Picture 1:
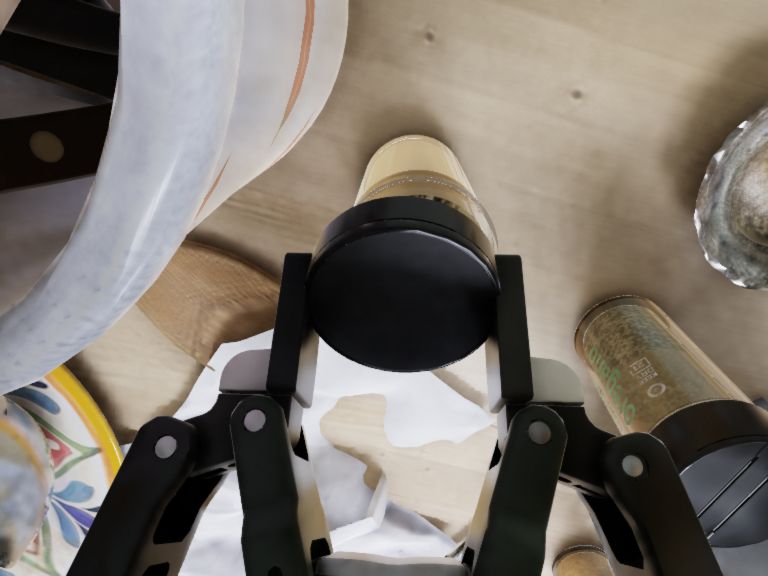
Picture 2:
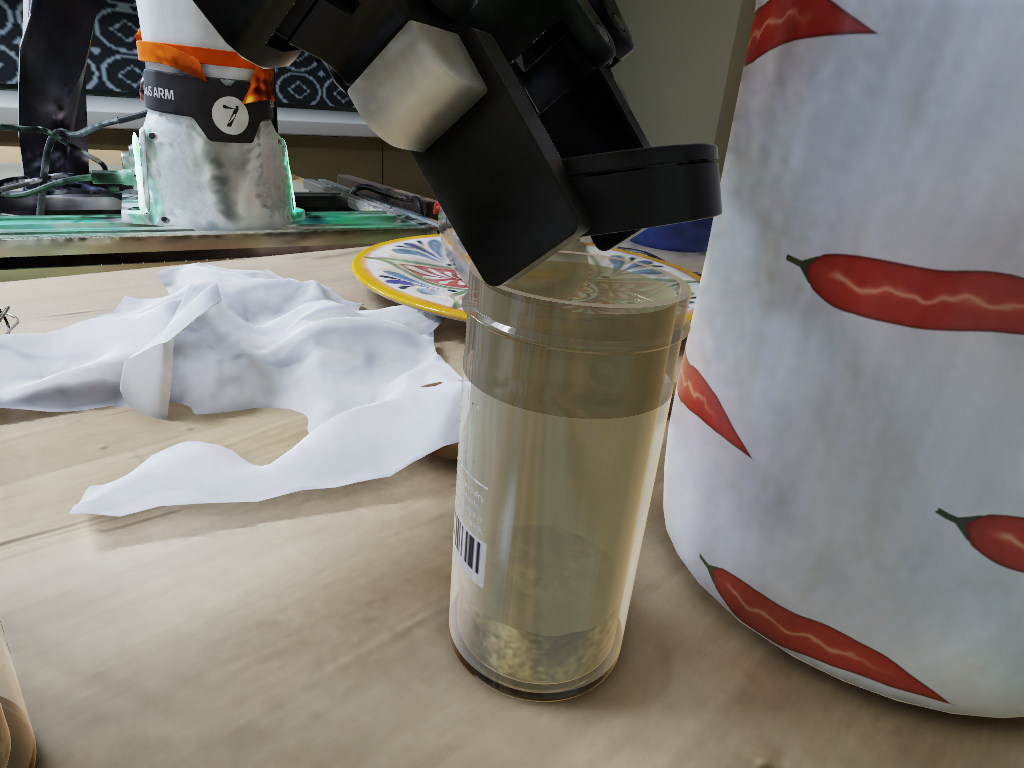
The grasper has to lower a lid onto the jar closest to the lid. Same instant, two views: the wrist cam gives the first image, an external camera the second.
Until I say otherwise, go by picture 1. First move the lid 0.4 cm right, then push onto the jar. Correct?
No. Tilt the lid's back end 2° right and 15° toward the camera, pivoting on its leading end. Then make that move, and guide it straight on.
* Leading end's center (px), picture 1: [403, 277]
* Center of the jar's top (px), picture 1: [418, 265]
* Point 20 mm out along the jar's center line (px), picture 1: [420, 296]
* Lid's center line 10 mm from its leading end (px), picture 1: [401, 301]
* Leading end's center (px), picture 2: [594, 230]
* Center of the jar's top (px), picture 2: [579, 274]
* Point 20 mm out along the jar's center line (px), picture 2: [592, 173]
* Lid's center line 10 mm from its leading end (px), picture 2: [589, 180]
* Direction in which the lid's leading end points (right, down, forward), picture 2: [0.13, 0.96, 0.25]
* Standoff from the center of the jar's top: 0.9 cm
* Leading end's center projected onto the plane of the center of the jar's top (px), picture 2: [588, 271]
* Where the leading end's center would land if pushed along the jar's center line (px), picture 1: [403, 265]
